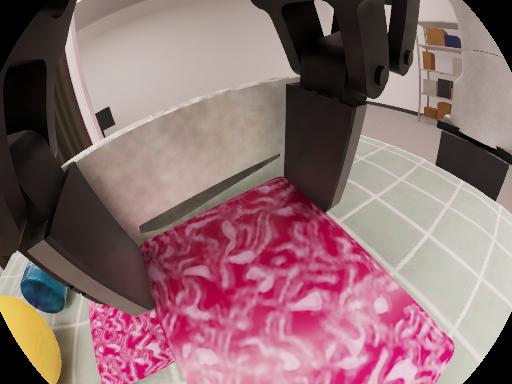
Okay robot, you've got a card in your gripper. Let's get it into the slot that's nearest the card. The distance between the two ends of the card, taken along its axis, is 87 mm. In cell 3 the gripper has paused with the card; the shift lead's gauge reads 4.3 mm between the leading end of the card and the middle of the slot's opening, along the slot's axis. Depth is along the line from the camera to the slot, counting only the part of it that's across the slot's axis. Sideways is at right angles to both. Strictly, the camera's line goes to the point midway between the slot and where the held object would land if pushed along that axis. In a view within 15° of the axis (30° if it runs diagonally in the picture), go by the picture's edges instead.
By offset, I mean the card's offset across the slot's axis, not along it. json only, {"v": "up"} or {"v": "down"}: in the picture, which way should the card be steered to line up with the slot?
{"v": "up"}
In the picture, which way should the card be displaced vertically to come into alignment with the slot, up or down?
Up
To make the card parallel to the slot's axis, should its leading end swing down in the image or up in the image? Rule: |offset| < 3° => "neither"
down
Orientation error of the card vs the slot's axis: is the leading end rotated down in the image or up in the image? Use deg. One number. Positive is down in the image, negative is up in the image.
-13
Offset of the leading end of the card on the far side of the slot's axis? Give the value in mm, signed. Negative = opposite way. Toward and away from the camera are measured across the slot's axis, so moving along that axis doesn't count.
-0.6
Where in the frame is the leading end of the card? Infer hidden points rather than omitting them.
[212, 207]
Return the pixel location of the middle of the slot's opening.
[218, 190]
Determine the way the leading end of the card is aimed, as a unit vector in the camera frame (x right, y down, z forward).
[-0.53, -0.56, 0.64]
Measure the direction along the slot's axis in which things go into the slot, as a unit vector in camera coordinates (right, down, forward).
[-0.61, -0.33, 0.72]
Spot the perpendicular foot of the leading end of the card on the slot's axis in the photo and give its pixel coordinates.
[224, 194]
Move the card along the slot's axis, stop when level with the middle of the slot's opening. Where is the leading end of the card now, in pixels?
[207, 202]
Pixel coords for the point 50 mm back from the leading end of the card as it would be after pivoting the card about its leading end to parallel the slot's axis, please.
[345, 310]
